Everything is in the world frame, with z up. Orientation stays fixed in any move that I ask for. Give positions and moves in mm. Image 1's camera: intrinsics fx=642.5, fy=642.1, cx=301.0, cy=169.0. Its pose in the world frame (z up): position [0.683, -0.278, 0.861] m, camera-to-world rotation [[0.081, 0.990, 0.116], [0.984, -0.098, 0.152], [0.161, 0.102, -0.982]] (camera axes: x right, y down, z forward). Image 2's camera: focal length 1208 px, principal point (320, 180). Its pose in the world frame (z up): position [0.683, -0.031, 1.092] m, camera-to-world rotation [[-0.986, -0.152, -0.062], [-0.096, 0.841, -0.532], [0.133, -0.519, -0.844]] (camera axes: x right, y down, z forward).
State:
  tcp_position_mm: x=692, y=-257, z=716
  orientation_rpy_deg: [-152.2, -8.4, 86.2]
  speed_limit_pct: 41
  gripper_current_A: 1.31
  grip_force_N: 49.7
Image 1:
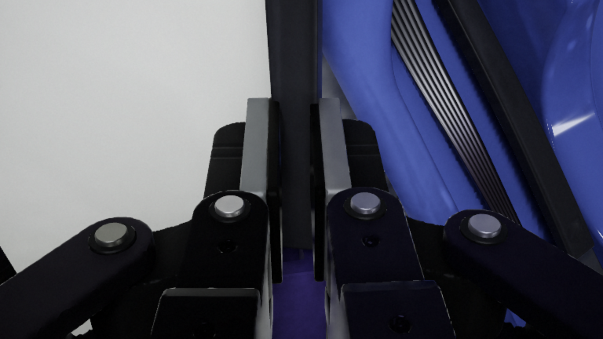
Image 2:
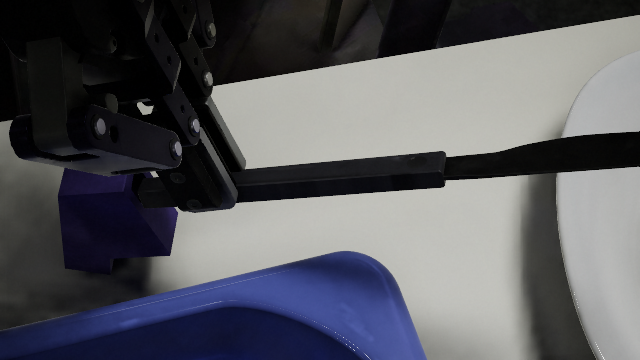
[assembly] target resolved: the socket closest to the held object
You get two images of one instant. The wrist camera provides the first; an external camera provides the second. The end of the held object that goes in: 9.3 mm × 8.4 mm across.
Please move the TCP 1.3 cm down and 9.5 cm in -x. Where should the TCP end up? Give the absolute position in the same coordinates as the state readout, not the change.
x=597, y=-257, z=703

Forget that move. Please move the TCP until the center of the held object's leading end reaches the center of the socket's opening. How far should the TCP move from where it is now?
x=2, y=-5, z=-2
